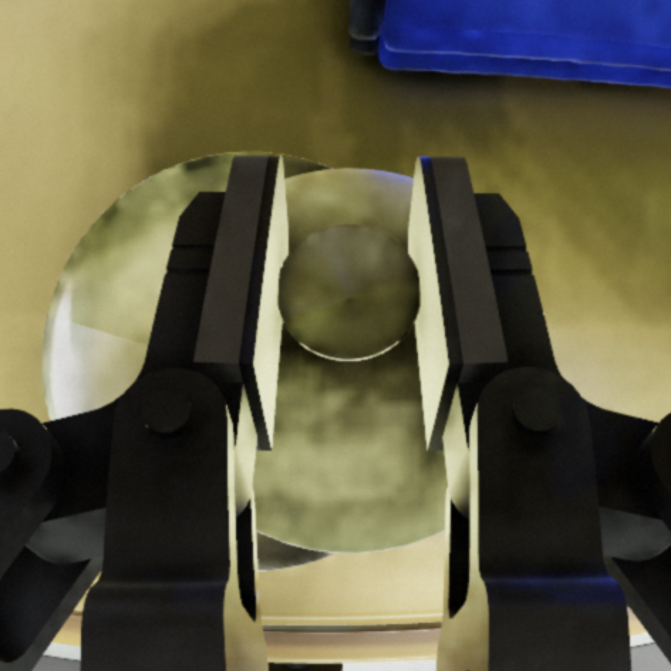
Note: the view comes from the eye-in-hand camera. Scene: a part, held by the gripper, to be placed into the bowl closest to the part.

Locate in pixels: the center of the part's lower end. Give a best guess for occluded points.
[349, 346]
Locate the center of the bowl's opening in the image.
[240, 357]
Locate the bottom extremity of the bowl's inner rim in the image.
[239, 558]
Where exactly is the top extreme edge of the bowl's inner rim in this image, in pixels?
[248, 164]
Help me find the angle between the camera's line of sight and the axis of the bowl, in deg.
7°
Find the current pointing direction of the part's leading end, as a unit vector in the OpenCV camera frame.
[-0.02, 0.41, 0.91]
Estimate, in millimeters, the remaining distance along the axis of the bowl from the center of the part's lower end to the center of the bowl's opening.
Can't tell exactly when looking along the axis: about 8 to 23 mm. A side view would help.
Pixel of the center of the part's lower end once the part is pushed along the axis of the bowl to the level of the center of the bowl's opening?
[345, 353]
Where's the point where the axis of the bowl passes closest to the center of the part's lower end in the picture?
[232, 351]
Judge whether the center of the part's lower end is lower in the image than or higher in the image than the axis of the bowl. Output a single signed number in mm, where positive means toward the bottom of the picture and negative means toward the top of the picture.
-1.2
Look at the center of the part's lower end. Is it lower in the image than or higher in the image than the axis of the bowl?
Higher
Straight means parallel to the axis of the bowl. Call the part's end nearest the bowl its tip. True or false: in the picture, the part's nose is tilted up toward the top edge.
False
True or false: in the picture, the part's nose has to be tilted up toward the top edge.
True
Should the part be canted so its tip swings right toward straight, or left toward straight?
Left
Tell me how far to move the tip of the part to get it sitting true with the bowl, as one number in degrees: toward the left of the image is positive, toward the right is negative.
4°
